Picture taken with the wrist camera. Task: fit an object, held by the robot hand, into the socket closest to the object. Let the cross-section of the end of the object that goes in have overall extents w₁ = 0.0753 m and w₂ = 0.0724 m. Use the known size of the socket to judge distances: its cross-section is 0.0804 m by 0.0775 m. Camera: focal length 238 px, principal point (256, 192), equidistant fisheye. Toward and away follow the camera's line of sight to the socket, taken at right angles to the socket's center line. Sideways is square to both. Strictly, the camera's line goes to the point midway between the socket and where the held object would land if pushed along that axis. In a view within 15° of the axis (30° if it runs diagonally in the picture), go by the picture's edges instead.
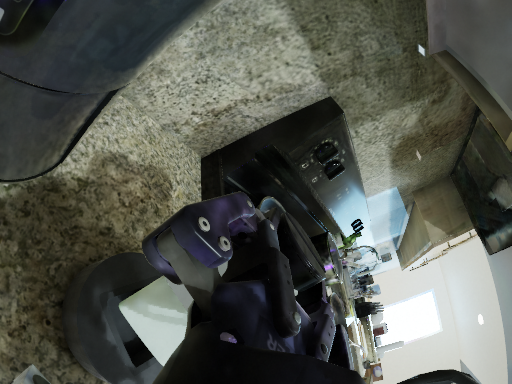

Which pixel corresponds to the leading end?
(159, 320)

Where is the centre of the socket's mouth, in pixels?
(145, 323)

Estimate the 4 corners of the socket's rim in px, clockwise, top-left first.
(105, 299), (157, 281), (179, 339), (135, 368)

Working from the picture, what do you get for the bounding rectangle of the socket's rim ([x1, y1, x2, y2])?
[105, 281, 179, 368]

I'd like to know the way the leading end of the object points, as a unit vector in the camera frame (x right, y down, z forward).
[-0.80, 0.56, 0.22]

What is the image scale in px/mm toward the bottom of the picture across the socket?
0.9

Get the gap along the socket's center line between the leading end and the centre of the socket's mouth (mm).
31.5

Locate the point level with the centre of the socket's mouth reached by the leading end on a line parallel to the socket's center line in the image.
(142, 320)

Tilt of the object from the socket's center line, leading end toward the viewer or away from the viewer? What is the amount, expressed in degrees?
0.0 deg

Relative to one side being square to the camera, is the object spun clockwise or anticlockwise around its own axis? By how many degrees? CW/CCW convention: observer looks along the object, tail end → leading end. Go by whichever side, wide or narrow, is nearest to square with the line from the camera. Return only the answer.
12.3 deg anticlockwise

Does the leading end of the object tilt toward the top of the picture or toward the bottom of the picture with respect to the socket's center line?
down

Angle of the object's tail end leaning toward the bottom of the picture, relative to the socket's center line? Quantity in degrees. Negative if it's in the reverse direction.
-14.6

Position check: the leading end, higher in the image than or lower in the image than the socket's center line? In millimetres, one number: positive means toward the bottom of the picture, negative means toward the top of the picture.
-2.5

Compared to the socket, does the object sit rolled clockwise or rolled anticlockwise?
anticlockwise

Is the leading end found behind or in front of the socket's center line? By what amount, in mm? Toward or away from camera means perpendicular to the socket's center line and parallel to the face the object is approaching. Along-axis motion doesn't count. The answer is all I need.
4.4 mm in front

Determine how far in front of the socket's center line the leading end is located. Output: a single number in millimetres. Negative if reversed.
4.4
